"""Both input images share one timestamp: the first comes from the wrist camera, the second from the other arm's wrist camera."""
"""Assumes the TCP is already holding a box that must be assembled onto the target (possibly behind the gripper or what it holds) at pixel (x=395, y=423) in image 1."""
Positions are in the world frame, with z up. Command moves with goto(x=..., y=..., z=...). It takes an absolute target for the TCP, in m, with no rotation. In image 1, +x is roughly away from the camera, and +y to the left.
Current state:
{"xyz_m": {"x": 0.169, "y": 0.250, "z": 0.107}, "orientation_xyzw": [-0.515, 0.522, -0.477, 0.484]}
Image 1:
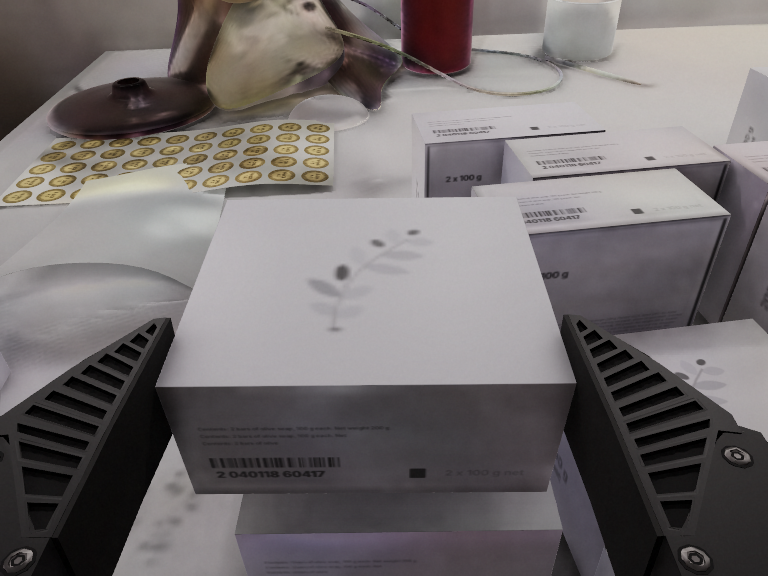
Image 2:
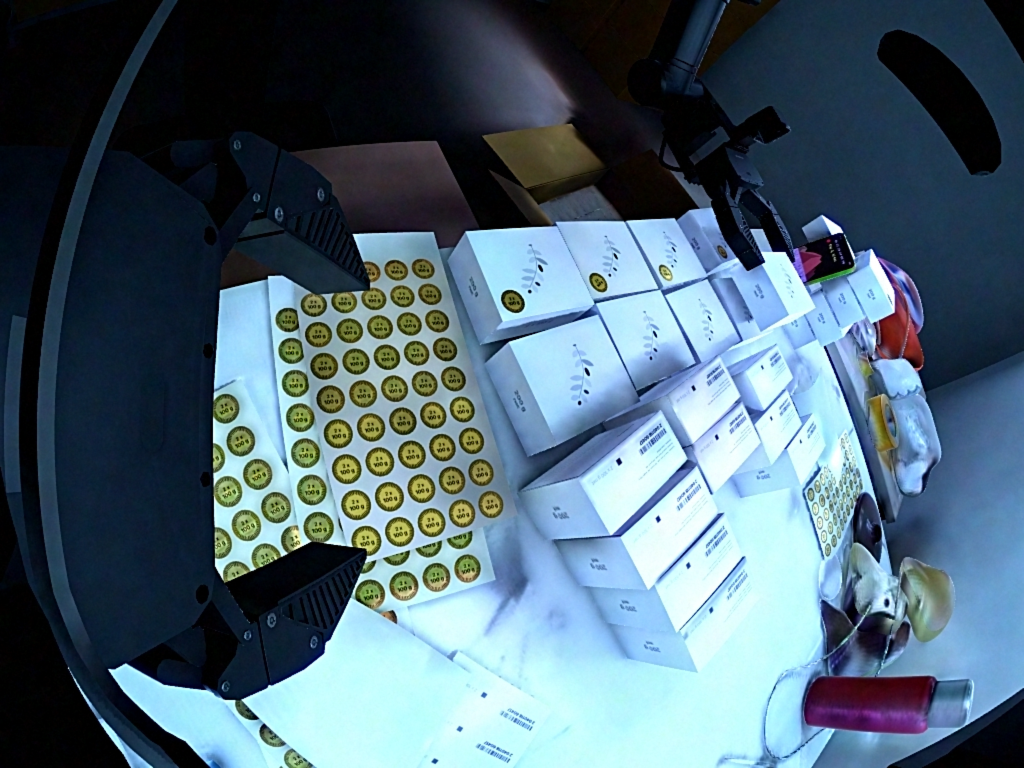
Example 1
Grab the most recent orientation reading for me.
[-0.515, 0.522, -0.477, 0.484]
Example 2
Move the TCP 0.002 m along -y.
goto(x=0.169, y=0.248, z=0.107)
